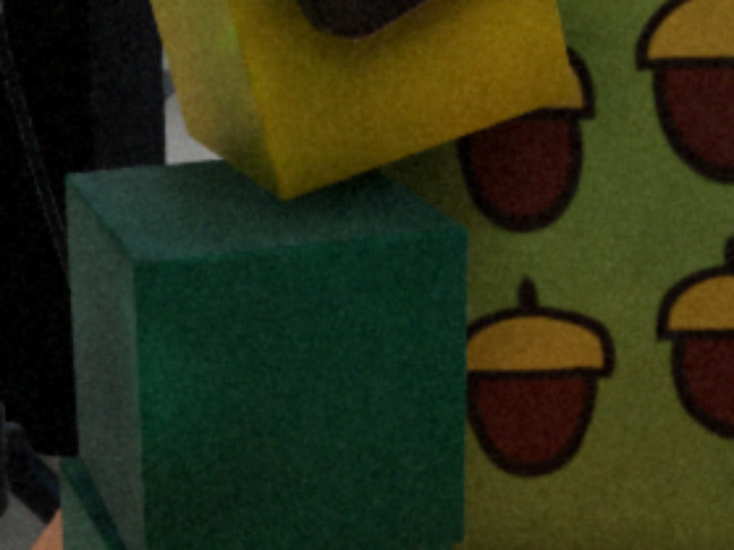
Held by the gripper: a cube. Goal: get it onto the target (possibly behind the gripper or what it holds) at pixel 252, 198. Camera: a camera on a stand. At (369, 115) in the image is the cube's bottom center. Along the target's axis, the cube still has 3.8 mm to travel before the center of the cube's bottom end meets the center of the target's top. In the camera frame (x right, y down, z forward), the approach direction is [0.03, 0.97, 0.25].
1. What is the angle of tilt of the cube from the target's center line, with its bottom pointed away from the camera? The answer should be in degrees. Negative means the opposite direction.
4
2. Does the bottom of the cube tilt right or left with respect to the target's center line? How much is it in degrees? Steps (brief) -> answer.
Bottom at (369, 115)
10 mm back along its center line: (345, 19)
If it were straight, that would be at (369, 14)
The difference has a component of 23.6 px left
At about 10.51 px/mm, that's 23.6 / 10.51 = 2.2 mm
Its top leans asin(2.2 / 10) = 13° that way, so its bottom points right
Final answer: 13° right
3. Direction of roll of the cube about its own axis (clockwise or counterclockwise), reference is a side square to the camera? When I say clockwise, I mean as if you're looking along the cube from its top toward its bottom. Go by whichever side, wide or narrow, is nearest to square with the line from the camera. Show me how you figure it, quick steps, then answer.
Across its bottom, its midline runs from (230, 165) to (503, 68)
Square to the camera, that would run from (222, 151) to (519, 79)
So it's rolled about 19° counterclockwise
Final answer: Counterclockwise
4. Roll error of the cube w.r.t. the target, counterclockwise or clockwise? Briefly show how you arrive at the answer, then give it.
Across its bottom, its midline runs from (230, 165) to (503, 68)
Matched to the target, that would run from (228, 164) to (505, 69)
So it's rolled about 2° counterclockwise
Final answer: Counterclockwise
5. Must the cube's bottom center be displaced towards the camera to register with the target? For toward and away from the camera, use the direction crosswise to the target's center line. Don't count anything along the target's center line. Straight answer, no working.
Yes
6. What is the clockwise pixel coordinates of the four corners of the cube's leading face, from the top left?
(186, 134), (441, 45), (577, 95), (281, 202)
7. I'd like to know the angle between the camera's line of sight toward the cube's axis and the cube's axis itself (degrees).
73
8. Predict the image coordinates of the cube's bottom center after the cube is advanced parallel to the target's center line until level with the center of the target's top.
(369, 153)
